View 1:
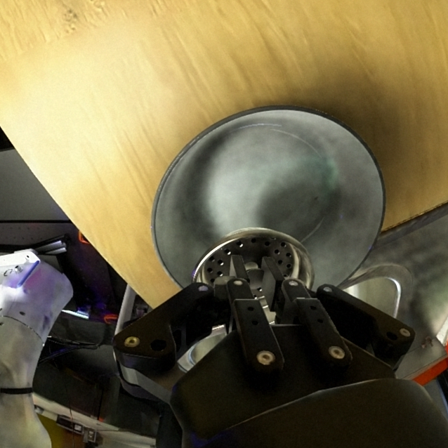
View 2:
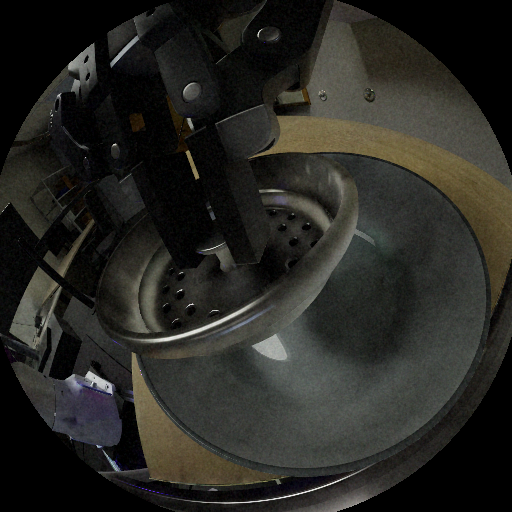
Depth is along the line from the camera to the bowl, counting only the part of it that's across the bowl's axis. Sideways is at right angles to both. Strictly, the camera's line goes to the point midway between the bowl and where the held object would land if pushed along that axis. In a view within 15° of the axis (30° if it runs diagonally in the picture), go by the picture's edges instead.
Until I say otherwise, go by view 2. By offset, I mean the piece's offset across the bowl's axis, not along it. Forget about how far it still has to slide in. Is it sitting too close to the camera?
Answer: Yes
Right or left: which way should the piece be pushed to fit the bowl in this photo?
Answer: It should be pushed to the right.
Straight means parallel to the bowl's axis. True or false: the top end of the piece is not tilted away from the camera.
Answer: False
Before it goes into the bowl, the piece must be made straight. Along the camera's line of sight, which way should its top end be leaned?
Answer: Toward the camera
